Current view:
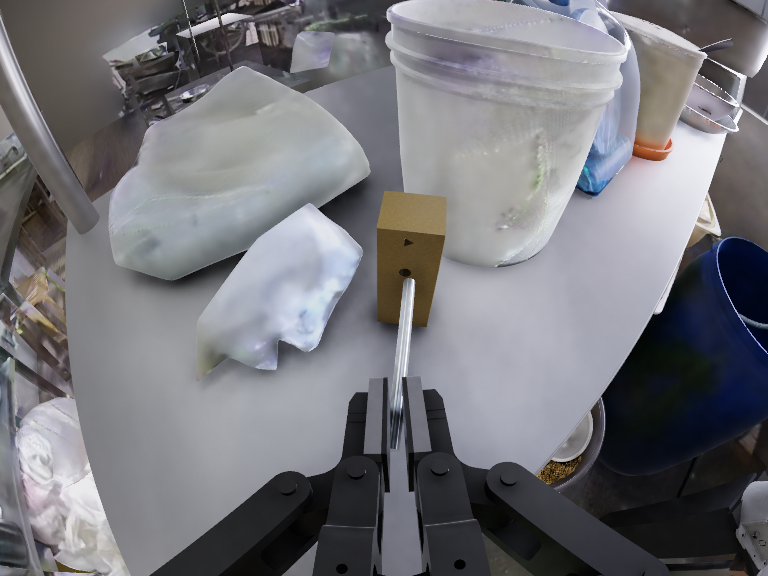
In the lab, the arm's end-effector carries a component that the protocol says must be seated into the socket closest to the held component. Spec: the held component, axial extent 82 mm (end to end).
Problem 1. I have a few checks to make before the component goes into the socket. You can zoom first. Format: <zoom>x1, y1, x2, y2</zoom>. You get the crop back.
<zoom>350, 240, 460, 350</zoom>
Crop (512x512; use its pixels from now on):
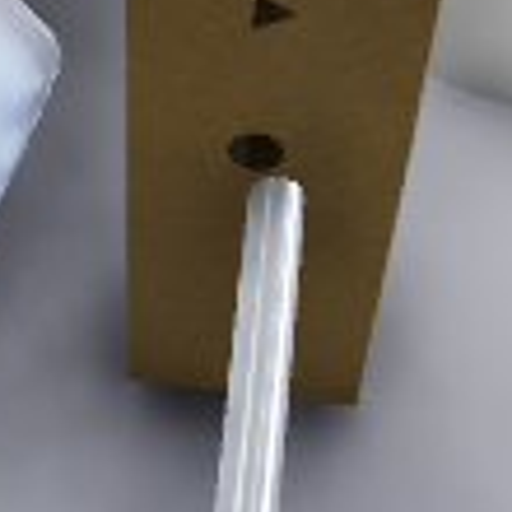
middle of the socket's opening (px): [256, 152]
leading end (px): [276, 194]
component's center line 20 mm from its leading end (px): [261, 352]
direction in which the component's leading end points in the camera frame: [0.11, -0.79, 0.60]
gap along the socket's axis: 7.2 mm
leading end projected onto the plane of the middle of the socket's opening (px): [282, 142]
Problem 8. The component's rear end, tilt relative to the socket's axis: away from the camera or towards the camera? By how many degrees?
0°
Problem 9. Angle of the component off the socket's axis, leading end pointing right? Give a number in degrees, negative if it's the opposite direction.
-1
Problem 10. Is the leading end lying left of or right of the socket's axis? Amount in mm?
2.7 mm right
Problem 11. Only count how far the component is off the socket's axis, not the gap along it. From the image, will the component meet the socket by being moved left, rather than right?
Yes
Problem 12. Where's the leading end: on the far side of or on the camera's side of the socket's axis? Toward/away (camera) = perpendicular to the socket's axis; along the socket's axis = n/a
camera's side
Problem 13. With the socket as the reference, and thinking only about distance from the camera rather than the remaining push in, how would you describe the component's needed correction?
Further from the camera
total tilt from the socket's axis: 1°
